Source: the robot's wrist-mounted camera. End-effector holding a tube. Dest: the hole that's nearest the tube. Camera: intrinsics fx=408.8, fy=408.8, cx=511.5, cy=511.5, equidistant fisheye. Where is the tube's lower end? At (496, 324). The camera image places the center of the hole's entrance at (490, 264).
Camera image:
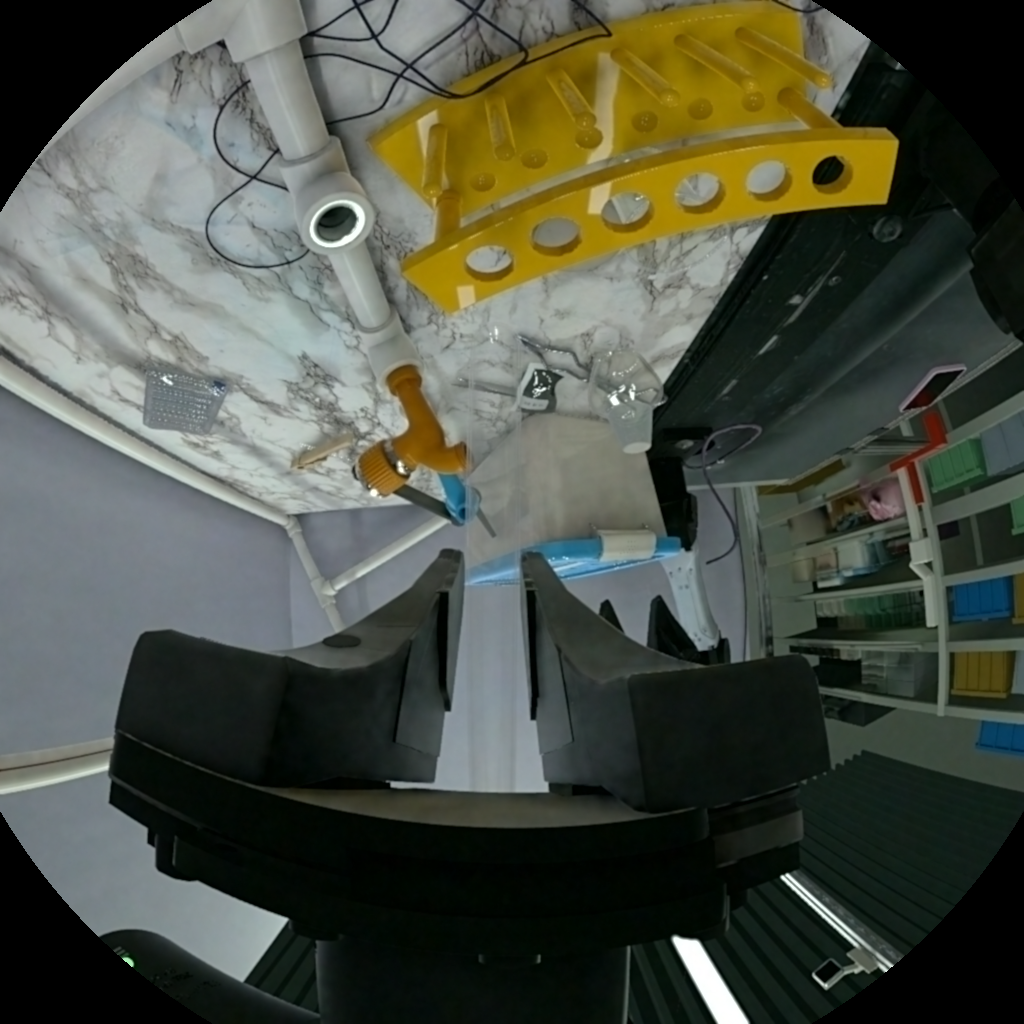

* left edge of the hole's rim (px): (464, 267)
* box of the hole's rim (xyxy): [464, 246, 514, 281]
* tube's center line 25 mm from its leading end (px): (495, 382)
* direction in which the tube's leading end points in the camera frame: [0.01, -1.00, 0.03]
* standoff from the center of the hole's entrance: 36.1 mm
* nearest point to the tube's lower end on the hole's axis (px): (495, 324)
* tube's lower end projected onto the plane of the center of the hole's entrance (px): (491, 265)
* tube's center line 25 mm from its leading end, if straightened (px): (501, 376)
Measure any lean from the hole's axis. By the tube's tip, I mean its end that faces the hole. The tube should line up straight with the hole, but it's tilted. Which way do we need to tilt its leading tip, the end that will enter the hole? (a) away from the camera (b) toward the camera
a
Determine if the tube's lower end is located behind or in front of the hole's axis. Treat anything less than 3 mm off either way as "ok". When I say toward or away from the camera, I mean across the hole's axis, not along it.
ok
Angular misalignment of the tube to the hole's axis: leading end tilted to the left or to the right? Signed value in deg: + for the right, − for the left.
+6
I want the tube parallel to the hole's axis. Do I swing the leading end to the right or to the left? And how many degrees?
6° left
